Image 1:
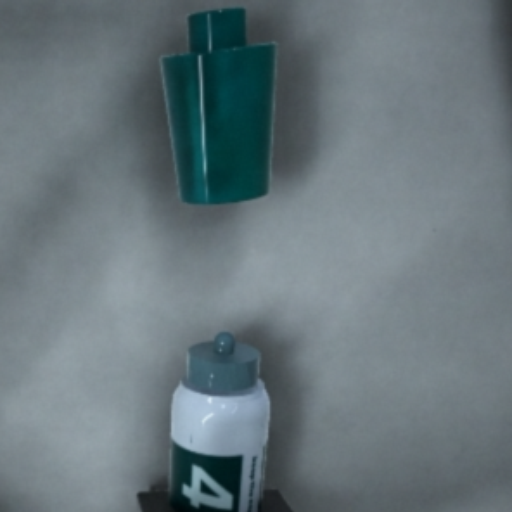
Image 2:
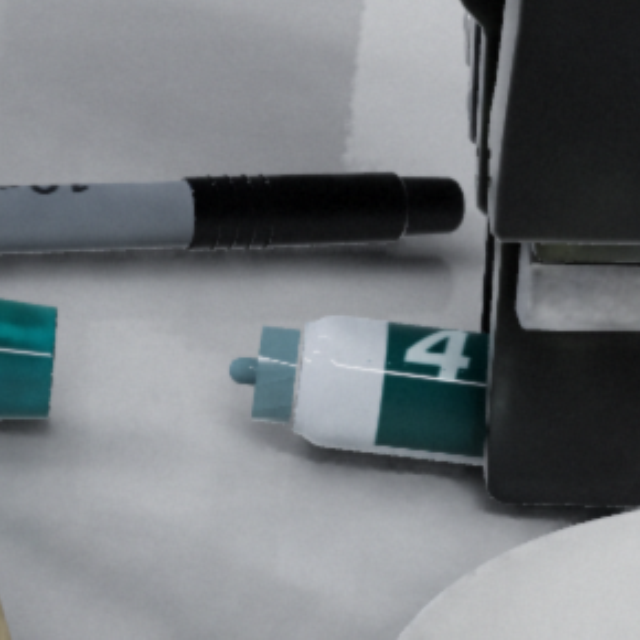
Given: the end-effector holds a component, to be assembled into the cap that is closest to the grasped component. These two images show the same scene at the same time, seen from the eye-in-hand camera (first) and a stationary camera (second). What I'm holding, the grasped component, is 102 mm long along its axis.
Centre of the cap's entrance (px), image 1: (224,196)
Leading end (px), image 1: (225,331)
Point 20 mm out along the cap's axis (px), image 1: (229,312)
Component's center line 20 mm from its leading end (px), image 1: (218,436)
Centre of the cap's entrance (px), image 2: (53,362)
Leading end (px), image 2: (228,369)
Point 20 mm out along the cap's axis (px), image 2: (205,373)
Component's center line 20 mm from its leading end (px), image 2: (379,387)
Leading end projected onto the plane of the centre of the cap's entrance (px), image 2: (53,356)
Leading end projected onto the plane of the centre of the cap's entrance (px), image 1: (218,198)
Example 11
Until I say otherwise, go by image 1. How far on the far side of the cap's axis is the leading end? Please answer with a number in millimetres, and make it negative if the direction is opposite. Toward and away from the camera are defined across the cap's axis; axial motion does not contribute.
-2
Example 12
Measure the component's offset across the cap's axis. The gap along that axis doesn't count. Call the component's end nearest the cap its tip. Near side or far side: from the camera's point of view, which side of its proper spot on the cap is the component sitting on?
Near side
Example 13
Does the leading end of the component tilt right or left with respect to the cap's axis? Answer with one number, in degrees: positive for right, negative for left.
6.0
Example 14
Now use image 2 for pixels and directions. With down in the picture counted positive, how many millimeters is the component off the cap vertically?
-1 mm
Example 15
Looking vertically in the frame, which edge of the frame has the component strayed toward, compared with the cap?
The top edge
